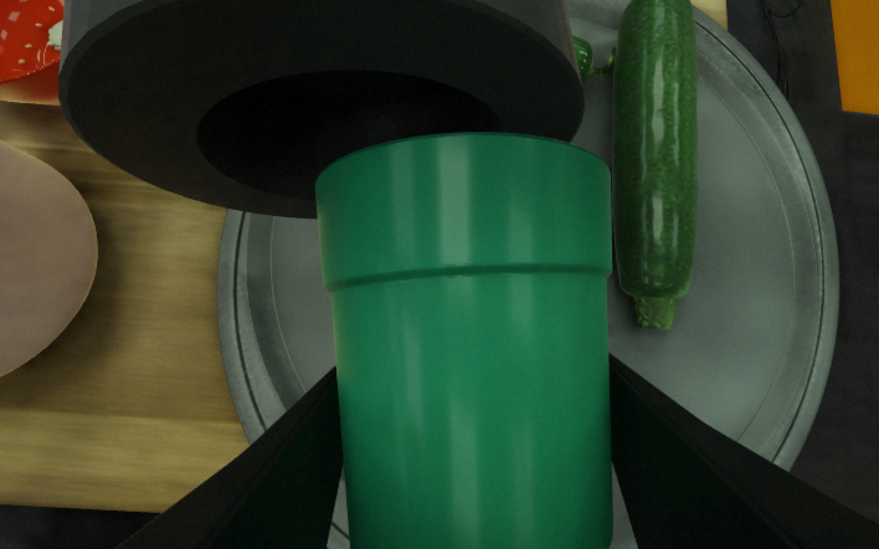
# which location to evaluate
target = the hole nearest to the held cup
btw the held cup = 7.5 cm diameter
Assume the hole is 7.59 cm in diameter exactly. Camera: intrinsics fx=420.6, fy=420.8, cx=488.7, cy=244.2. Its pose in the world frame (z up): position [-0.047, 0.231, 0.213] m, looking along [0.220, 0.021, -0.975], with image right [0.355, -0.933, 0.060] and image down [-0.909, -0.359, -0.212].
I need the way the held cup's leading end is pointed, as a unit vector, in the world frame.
[0.91, 0.41, 0.03]

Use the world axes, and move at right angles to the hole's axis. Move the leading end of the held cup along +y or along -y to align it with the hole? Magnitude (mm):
+y, 22 mm

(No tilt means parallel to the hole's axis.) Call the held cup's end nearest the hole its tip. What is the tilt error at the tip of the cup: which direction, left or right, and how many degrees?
Right, 4°

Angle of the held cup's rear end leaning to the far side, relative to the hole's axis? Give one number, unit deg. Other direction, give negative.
2

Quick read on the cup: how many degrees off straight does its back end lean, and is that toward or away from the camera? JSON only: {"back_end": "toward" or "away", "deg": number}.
{"back_end": "away", "deg": 2}
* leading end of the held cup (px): [465, 192]
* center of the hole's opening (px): [366, 157]
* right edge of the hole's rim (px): [503, 147]
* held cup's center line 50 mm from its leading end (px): [475, 386]
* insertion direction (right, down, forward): [-0.14, -0.97, 0.20]
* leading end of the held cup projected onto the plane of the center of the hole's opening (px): [459, 147]
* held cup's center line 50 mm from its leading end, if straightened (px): [491, 385]
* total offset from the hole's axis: 25 mm
